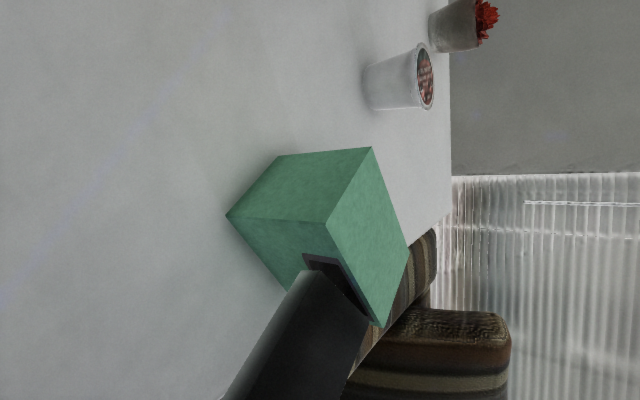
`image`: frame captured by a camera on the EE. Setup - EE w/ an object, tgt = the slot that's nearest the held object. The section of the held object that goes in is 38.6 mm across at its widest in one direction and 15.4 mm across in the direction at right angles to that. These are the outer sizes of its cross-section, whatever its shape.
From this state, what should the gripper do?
Roll the object 16° clockwise, as seen from its back end. Then guide it straight in.
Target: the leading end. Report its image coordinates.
(335, 295)
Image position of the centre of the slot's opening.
(338, 289)
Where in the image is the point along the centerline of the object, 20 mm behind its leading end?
(314, 336)
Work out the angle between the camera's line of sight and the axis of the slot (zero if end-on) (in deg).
67
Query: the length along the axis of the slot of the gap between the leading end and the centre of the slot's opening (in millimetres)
3
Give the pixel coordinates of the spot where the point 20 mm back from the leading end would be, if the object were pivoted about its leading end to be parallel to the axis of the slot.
(315, 337)
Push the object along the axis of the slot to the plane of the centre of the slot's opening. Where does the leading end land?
(338, 289)
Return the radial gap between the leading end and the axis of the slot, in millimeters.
0
